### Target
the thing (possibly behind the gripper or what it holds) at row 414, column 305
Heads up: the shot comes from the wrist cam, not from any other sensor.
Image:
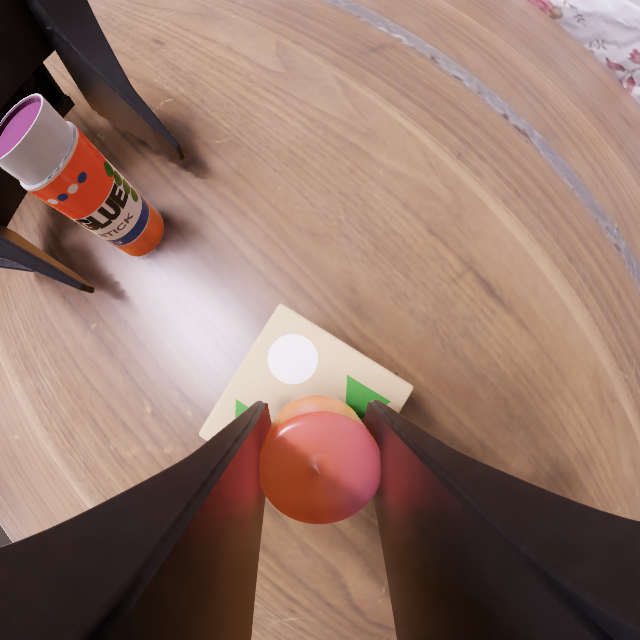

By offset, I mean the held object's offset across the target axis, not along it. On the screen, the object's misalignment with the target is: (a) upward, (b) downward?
(b) downward
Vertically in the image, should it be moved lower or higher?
Higher
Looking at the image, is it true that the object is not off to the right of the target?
No
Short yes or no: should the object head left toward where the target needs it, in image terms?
Yes
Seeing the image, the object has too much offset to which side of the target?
The right
